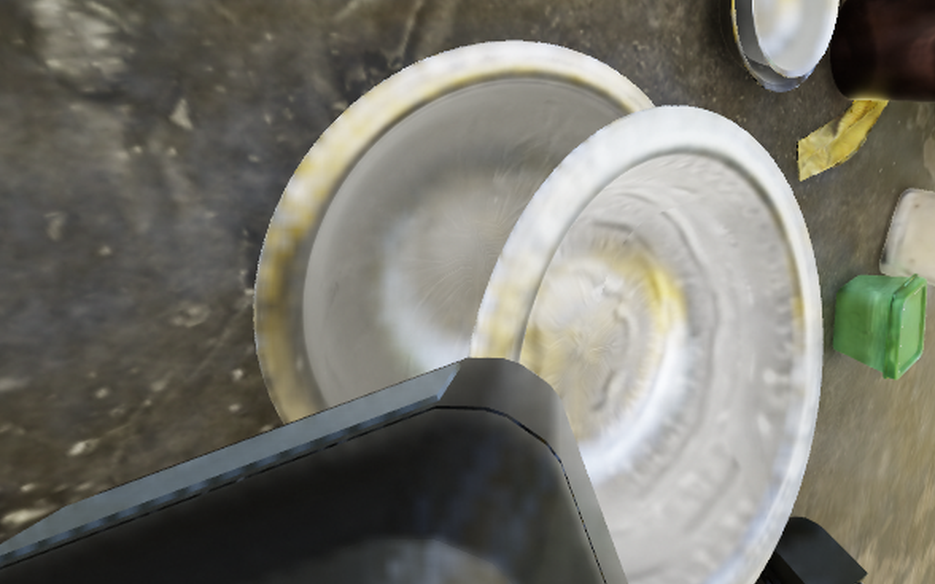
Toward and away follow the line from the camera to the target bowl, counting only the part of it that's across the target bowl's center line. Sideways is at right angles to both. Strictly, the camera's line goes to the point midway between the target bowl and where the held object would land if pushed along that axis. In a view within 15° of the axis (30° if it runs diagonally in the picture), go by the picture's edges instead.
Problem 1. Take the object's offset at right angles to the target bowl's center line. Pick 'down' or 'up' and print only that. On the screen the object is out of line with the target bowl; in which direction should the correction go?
up
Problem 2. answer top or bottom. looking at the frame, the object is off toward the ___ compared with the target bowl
bottom
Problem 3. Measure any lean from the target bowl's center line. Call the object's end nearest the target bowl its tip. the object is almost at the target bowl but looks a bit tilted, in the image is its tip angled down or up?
its tip is angled down.
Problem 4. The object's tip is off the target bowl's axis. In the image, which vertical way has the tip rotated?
Down
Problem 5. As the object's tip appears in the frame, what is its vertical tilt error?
Tip tilted down
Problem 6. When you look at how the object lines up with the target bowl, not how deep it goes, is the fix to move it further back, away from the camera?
No
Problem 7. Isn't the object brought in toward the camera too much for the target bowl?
No
